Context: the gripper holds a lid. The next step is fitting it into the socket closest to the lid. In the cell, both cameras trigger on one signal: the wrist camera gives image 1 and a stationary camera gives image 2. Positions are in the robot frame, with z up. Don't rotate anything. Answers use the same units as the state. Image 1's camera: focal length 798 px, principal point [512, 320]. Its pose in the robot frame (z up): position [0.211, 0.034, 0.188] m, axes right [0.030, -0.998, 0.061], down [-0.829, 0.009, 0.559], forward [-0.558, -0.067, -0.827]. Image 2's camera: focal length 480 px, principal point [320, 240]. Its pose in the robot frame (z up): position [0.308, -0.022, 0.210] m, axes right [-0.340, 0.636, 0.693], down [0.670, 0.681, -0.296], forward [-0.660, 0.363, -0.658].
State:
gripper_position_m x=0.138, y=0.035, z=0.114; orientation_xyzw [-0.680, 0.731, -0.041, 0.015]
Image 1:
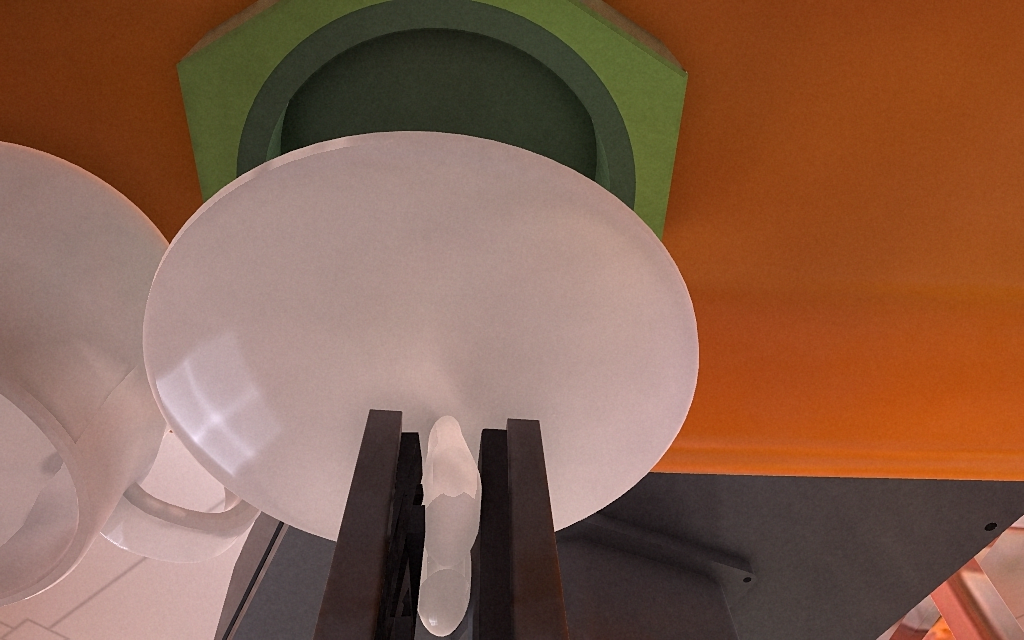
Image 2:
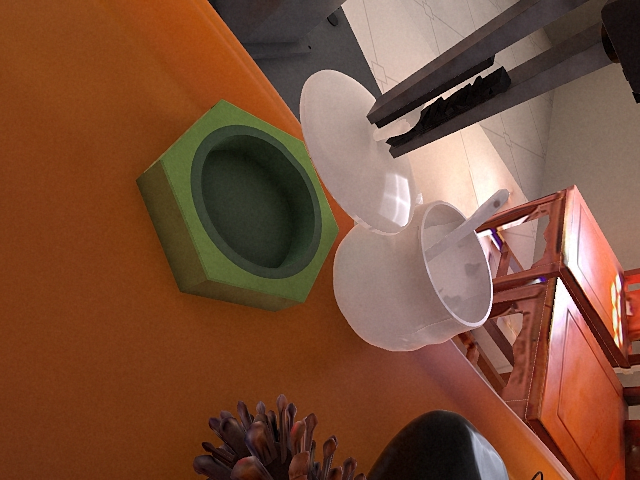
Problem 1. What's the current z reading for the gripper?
0.114
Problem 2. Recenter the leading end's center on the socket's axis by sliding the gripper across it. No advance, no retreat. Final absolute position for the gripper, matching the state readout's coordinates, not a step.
x=0.129, y=0.035, z=0.114
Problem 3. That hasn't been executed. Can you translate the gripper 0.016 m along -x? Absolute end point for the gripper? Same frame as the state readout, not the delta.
x=0.122, y=0.035, z=0.114
